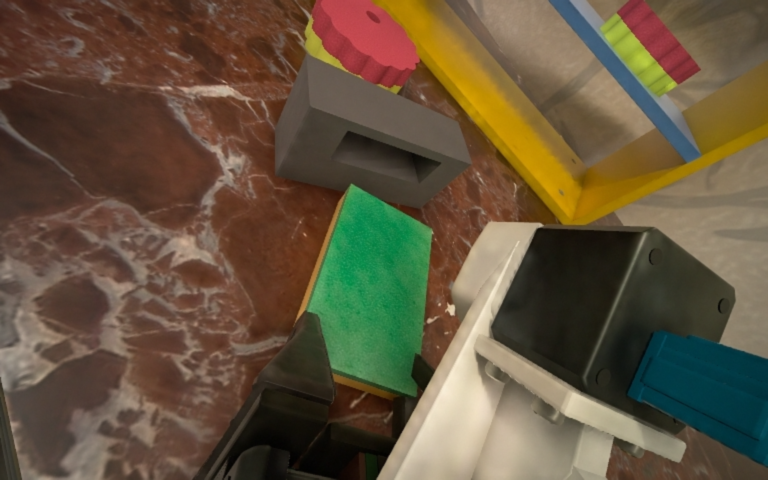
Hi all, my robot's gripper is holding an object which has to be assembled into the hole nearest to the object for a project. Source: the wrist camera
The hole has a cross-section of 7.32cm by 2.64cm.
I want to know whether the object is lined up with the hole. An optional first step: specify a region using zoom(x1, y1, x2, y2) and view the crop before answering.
zoom(190, 30, 640, 480)
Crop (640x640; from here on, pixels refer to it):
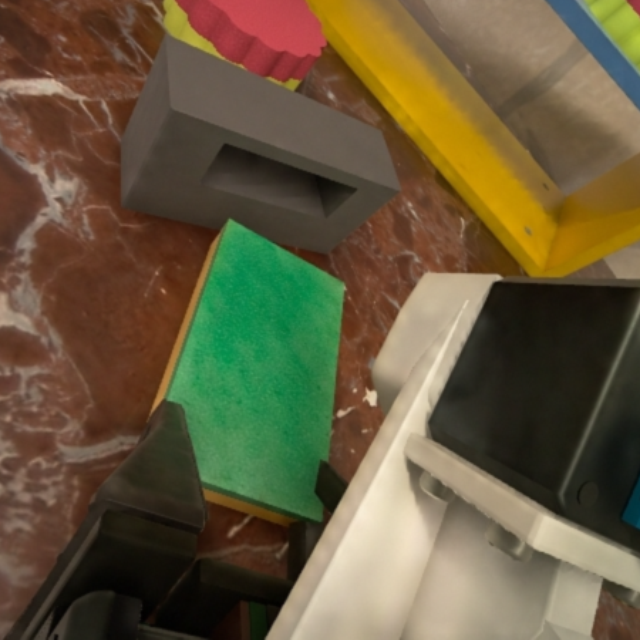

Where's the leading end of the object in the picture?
x=278, y=263

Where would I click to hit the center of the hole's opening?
x=282, y=186

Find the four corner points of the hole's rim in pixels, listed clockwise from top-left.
x=224, y=142, x=358, y=188, x=325, y=219, x=197, y=183

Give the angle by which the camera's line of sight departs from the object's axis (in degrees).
47

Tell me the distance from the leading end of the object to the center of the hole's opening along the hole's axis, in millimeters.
21.2

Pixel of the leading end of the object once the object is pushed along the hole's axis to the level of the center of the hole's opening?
x=272, y=229

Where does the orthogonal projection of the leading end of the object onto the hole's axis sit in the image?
x=289, y=223

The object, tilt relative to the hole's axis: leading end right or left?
Right

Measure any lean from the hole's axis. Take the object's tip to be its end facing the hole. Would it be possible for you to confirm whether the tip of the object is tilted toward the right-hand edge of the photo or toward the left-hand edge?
It is tilted toward the right-hand edge.

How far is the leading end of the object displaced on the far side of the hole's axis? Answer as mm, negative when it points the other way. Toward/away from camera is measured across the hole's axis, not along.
32.7

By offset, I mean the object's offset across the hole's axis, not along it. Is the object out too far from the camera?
Yes

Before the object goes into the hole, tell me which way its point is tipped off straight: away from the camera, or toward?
Away

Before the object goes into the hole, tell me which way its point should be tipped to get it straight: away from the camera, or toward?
Toward
